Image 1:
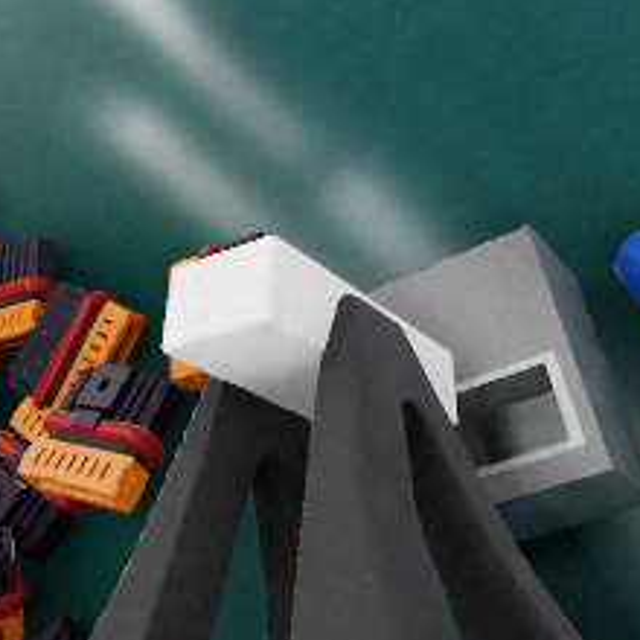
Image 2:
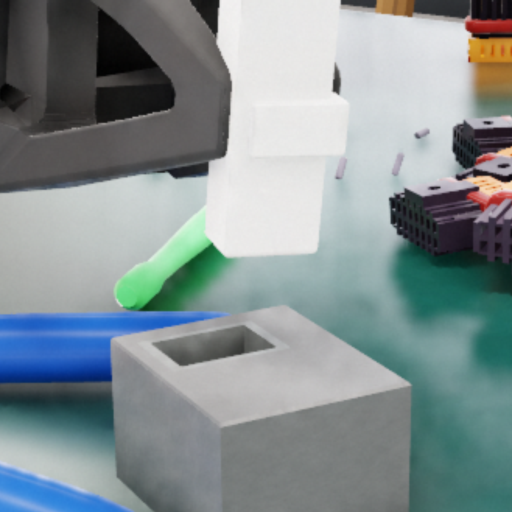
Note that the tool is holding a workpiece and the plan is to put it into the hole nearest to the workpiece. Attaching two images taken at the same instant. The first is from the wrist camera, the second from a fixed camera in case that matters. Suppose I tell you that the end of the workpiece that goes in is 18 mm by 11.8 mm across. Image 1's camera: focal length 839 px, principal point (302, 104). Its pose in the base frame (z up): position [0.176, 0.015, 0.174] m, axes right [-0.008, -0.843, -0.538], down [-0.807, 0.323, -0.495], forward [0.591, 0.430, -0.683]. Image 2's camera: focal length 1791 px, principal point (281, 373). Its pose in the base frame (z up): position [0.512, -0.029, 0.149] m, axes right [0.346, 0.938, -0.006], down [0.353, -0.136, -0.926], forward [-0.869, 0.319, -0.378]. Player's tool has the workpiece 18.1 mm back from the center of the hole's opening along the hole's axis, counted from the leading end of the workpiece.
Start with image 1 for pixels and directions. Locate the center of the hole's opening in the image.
(504, 417)
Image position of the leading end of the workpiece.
(408, 400)
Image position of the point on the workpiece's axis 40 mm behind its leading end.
(253, 313)
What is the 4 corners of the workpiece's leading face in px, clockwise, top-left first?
(361, 375), (454, 353), (460, 428), (363, 446)
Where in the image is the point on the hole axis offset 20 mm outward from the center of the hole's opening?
(456, 386)
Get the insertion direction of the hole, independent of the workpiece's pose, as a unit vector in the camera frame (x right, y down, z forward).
[0.54, 0.49, 0.68]
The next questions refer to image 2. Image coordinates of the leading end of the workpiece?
(260, 246)
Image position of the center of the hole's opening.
(213, 345)
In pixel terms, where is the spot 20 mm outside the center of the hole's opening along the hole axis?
(211, 242)
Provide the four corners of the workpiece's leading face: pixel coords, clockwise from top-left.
(203, 237), (295, 233), (317, 254), (223, 259)
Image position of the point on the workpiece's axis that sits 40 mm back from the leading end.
(277, 29)
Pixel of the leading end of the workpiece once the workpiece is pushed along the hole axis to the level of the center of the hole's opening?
(261, 338)
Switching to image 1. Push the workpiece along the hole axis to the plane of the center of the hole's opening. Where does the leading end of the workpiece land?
(454, 426)
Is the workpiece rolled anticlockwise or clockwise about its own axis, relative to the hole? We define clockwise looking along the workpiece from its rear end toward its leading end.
clockwise
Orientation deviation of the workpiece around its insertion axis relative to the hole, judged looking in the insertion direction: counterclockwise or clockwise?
clockwise
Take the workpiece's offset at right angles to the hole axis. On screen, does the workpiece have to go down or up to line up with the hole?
Up
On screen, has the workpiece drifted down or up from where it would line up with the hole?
Down
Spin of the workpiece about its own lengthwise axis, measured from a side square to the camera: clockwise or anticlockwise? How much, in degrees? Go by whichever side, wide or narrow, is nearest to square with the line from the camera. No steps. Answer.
anticlockwise, 34.2°
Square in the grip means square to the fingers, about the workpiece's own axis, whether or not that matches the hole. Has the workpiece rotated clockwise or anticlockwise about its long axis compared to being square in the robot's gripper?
clockwise
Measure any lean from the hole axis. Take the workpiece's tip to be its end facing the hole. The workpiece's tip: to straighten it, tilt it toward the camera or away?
Away, by 5.0°.
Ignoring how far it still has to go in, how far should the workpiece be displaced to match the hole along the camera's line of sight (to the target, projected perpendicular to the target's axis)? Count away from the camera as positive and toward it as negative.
-7.5 mm
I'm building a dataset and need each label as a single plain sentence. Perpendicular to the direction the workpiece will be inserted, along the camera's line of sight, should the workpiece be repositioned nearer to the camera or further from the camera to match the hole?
It should be repositioned nearer to the camera.
